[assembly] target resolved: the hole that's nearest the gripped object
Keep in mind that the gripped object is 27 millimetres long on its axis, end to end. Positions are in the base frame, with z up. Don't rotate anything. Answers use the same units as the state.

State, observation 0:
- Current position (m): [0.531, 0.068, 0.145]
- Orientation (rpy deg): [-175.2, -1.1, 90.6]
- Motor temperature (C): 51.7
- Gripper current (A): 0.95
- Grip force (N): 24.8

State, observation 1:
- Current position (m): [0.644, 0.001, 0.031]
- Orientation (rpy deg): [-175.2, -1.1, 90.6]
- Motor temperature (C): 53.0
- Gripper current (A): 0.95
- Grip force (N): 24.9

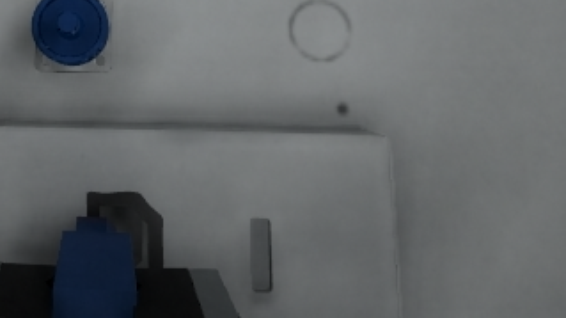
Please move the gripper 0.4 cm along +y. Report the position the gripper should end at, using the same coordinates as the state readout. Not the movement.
[0.644, 0.005, 0.031]
